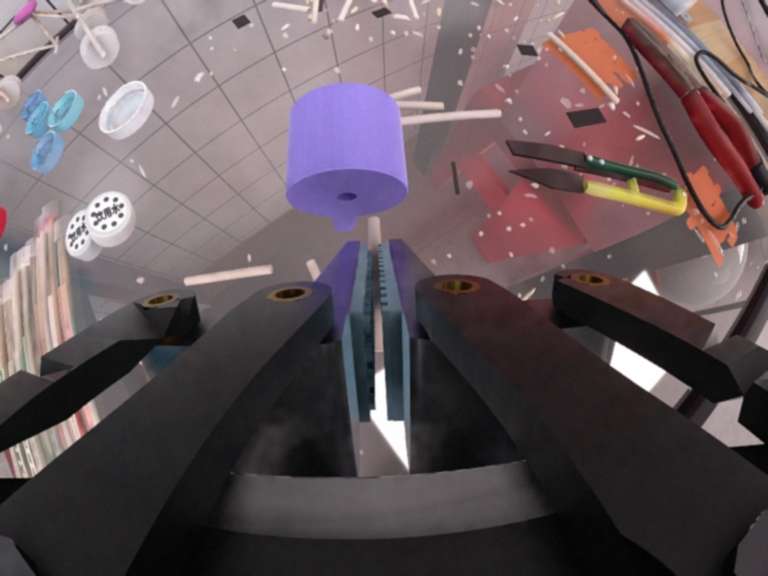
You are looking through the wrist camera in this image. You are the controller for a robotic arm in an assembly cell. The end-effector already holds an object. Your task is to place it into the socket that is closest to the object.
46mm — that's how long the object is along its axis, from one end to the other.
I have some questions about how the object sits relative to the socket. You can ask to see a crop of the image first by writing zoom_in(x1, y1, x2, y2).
zoom_in(280, 160, 430, 310)
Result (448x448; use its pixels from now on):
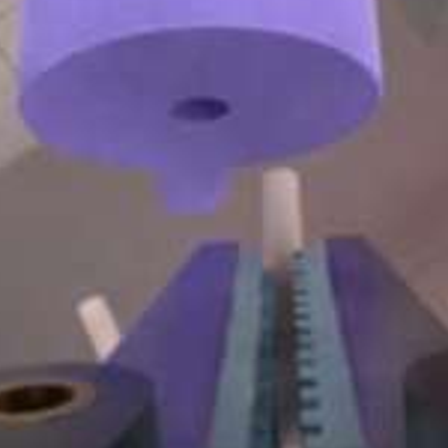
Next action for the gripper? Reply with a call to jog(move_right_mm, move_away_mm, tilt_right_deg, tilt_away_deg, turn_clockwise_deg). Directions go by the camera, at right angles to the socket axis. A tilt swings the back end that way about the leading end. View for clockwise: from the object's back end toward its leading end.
jog(-8.9, -2.8, 1, 1, 0)
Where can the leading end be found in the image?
(279, 172)
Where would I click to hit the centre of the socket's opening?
(200, 110)
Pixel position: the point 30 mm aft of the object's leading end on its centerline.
(291, 427)
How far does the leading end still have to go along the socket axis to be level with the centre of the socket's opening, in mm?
7.3 mm
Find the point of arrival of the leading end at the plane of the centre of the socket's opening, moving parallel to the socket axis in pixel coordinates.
(276, 115)
